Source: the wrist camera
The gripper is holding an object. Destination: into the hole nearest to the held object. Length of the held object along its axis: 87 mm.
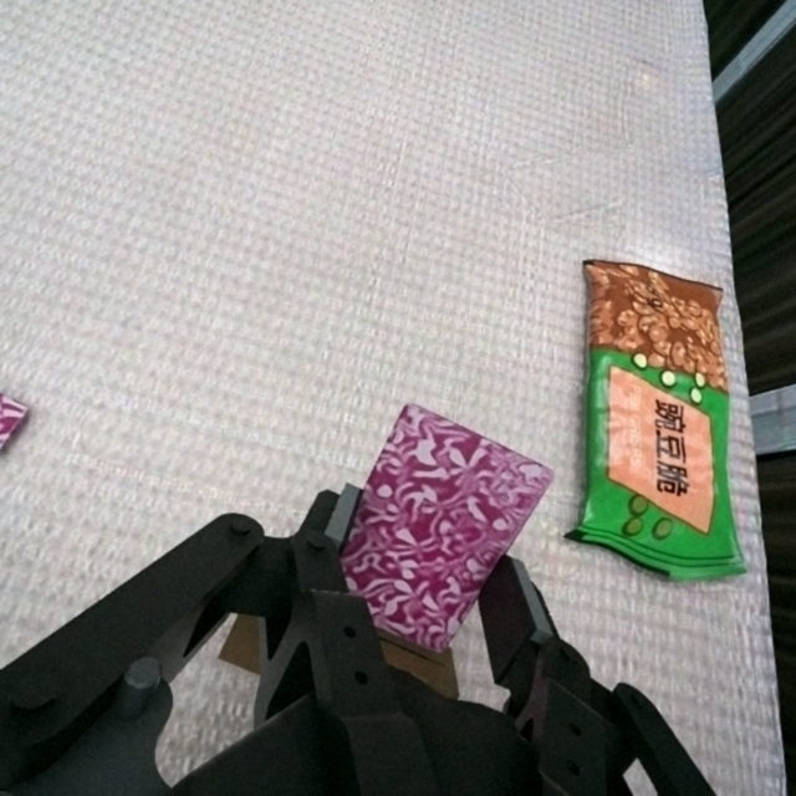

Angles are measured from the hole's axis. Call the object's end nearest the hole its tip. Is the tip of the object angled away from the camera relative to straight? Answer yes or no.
yes

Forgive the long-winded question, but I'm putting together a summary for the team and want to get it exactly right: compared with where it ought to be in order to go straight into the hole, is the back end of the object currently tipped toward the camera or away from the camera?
Toward

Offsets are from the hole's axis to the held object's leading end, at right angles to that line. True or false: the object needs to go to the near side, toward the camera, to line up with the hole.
True

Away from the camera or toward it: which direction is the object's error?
Away from the camera.

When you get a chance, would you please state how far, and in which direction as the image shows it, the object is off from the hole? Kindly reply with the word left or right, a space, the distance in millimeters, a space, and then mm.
right 4 mm

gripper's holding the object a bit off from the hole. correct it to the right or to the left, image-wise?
to the left

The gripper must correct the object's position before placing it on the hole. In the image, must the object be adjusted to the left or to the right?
To the left
